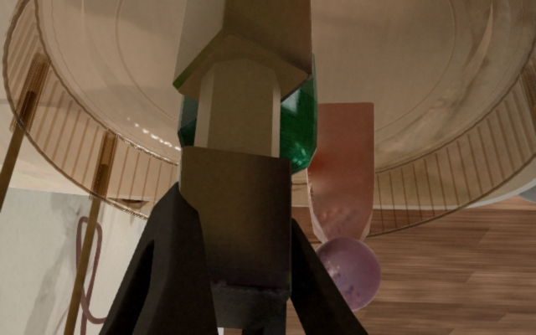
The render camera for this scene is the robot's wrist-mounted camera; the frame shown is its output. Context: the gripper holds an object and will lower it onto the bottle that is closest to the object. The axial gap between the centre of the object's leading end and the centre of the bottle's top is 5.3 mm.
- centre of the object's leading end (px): x=227, y=186
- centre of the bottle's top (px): x=235, y=170
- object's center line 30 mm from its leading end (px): x=223, y=294
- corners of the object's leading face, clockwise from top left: x=181, y=144, x=293, y=159, x=264, y=221, x=169, y=210
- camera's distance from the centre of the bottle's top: 15.3 cm
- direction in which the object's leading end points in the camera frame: [-0.01, -0.81, 0.58]
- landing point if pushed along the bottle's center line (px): x=228, y=169

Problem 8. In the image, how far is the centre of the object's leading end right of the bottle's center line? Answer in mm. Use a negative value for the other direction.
-1.8

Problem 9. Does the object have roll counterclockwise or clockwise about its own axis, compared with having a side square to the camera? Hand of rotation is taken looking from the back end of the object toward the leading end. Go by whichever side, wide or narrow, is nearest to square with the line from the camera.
clockwise

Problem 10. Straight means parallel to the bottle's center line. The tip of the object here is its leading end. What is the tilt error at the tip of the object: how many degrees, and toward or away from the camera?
4° away from the camera

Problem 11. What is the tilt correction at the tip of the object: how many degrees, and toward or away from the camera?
4° toward the camera
